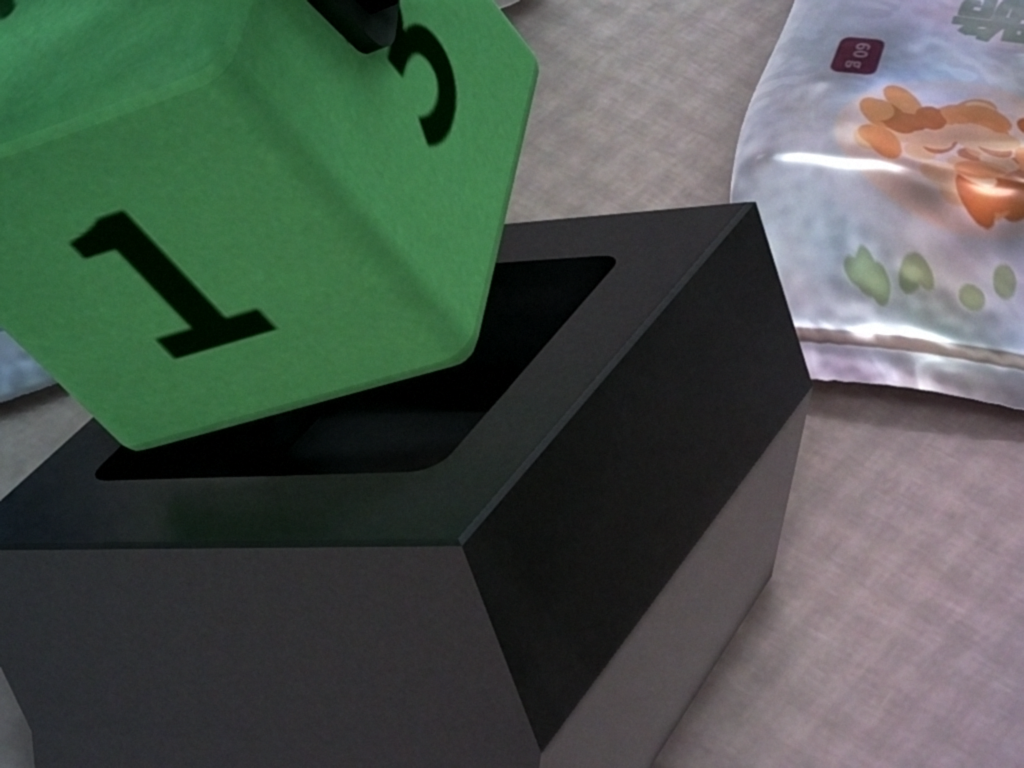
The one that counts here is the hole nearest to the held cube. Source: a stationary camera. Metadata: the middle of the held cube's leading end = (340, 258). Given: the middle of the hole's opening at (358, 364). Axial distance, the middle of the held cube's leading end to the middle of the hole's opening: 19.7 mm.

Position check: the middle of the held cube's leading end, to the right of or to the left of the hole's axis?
Right
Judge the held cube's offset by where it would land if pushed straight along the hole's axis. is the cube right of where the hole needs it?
yes
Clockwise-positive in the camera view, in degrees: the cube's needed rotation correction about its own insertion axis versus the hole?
9°
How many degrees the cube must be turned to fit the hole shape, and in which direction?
9° clockwise
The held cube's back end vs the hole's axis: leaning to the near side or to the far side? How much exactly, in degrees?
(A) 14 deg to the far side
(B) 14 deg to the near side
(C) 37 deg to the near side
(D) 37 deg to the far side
B
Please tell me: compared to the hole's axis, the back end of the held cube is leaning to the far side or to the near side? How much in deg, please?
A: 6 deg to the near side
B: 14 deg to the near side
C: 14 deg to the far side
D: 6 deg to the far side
B
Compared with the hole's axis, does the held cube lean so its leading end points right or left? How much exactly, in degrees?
Right, 17 deg
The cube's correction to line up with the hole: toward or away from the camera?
Away
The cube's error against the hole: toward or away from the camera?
Toward
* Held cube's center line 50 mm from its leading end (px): (162, 58)
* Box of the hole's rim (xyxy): [75, 249, 634, 481]
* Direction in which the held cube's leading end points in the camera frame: [0.53, 0.61, 0.60]
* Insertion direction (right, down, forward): [0.31, 0.86, 0.40]
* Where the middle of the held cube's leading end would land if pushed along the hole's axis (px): (378, 358)
